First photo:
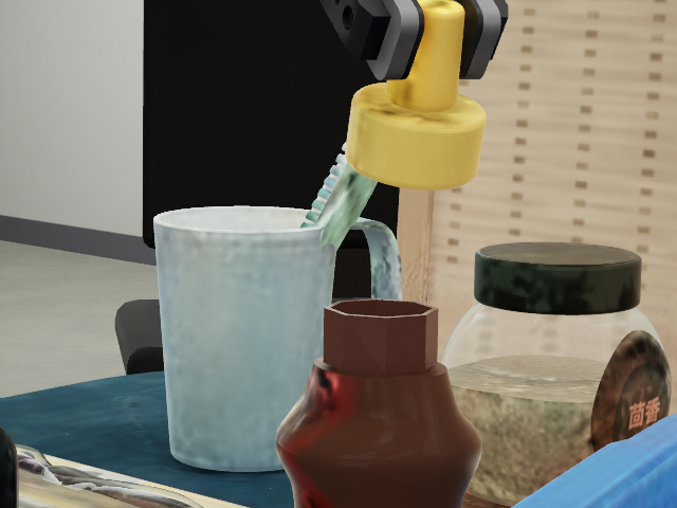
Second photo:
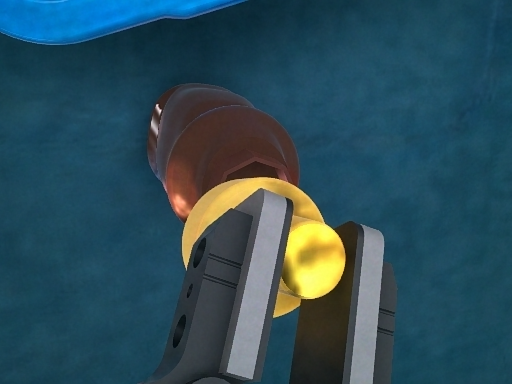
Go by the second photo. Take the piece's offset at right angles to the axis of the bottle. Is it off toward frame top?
No
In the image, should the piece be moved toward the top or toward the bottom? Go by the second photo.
Top
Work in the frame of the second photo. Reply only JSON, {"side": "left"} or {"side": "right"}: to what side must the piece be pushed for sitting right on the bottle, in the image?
{"side": "right"}
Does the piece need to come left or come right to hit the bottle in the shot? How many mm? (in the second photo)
Right, 12.5 mm
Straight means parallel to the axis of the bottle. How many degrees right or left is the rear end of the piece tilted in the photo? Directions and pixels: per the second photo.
6.0° right.
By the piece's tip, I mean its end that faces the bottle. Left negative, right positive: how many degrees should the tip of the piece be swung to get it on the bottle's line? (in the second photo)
6.0°
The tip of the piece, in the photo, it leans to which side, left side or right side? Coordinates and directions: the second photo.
left
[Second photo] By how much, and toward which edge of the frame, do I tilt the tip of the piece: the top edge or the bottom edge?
14.0° toward the top edge
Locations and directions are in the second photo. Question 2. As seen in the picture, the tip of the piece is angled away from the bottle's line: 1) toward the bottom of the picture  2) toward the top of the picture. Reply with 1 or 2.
1
